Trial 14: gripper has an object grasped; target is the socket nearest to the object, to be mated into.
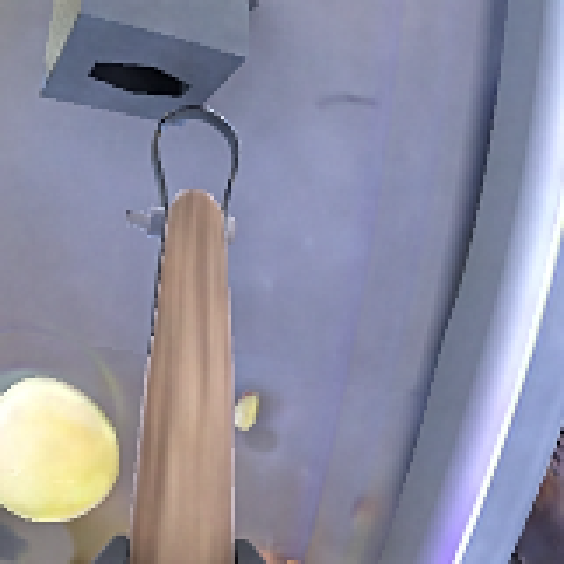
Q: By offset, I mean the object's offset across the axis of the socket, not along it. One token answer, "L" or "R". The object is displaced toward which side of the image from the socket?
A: R
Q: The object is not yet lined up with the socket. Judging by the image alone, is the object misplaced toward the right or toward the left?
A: Toward the right
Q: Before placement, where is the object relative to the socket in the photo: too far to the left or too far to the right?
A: It's too far to the right.
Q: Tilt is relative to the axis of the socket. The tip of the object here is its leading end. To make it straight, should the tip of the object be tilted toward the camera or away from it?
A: The tip should be tilted 7.5° toward the camera.
